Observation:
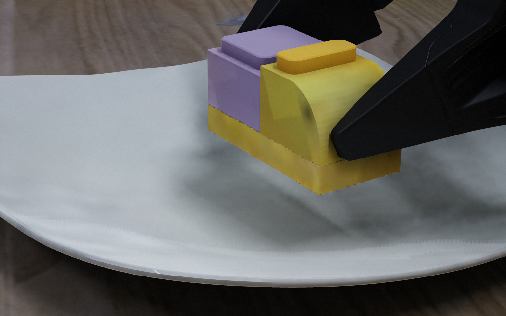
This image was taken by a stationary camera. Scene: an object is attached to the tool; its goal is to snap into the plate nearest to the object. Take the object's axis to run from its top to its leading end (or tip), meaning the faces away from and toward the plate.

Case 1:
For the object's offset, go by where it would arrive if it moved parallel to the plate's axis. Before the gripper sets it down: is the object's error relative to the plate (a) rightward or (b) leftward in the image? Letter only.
a

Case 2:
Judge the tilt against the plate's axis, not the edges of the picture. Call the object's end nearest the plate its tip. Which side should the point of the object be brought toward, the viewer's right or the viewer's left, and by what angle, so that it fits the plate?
The viewer's left, 3°

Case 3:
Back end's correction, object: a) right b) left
a

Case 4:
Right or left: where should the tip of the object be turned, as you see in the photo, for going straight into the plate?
left

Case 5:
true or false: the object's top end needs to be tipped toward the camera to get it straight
false

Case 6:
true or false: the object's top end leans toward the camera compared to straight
true

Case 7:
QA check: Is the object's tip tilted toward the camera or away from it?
The tip is tilted 3° away from the camera.

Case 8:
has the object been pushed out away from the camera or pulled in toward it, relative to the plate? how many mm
pulled in toward the camera, 34.5 mm

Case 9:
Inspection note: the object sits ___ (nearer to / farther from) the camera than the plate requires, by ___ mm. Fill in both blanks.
Nearer to, 34.5 mm
